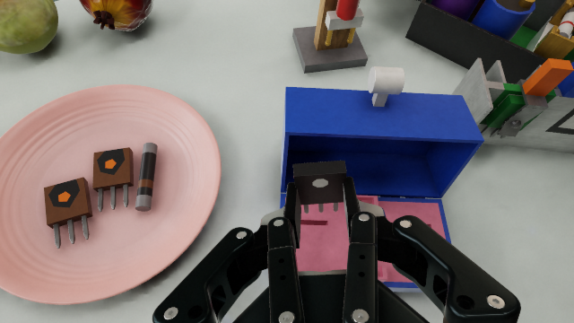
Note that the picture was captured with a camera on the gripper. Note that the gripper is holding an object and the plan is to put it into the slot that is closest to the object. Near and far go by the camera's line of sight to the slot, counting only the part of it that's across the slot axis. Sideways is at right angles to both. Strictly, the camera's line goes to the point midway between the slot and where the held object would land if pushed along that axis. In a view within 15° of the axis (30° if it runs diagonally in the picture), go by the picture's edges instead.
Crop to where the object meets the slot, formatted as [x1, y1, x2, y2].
[260, 130, 370, 240]
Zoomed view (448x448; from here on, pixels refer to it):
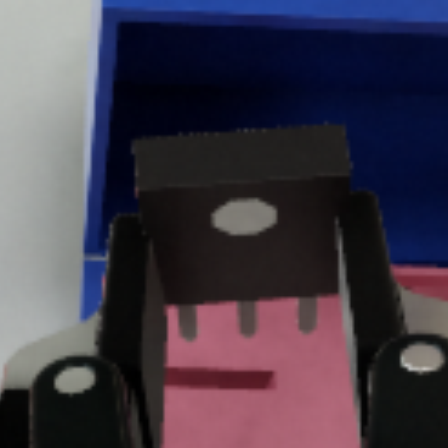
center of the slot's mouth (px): (212, 378)
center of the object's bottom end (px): (248, 335)
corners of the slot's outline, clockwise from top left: (148, 366), (274, 370), (275, 391), (148, 386)
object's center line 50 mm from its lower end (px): (241, 171)
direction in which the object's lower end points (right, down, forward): [0.10, 0.59, 0.80]
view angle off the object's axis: 27°
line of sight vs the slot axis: 20°
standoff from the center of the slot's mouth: 35 mm
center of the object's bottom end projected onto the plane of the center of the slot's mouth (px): (222, 400)
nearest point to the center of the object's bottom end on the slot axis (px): (236, 312)

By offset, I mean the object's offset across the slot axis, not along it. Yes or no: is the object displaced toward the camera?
Yes

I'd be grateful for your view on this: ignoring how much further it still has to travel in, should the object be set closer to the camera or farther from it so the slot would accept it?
farther

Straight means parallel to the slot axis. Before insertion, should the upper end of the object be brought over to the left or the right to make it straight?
right

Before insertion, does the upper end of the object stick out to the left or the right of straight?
left

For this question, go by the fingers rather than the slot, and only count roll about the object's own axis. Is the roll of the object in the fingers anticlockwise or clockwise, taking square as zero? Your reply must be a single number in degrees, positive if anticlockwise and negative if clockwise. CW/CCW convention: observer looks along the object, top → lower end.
+1

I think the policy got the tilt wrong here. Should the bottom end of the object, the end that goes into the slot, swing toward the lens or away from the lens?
away
